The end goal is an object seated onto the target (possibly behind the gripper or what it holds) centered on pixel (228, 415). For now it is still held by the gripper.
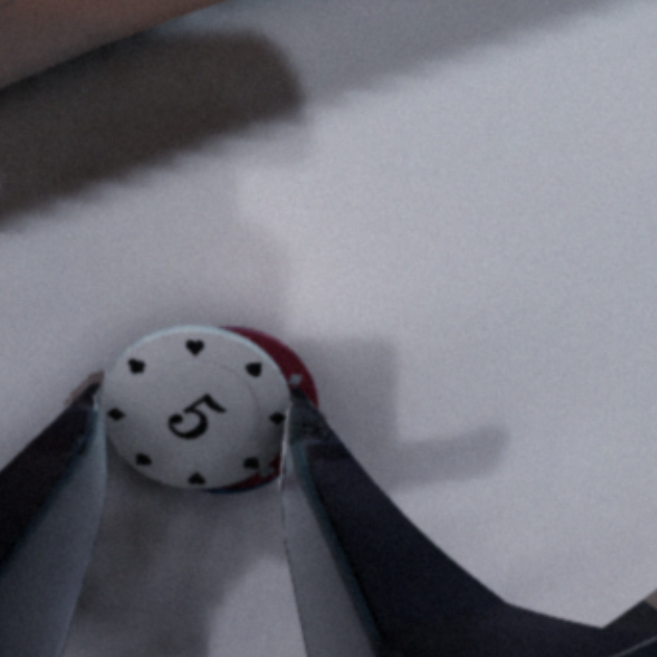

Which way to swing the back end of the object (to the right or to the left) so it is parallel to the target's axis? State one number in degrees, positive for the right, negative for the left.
1

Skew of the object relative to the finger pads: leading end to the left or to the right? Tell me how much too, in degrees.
Unclear from this view: somewhere between 19° left and 12° right. I'd look again from closer, or from another side.

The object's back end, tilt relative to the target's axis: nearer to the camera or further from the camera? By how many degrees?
further, 7°

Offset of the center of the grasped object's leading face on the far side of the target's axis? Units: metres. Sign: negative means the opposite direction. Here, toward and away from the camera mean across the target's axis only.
-0.0024

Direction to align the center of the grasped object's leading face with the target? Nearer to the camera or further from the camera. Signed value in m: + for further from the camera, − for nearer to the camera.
0.0024
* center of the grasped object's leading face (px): (196, 409)
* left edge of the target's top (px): (136, 412)
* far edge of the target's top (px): (226, 491)
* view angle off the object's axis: 31°
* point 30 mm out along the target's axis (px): (232, 488)
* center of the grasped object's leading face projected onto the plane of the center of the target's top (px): (196, 404)
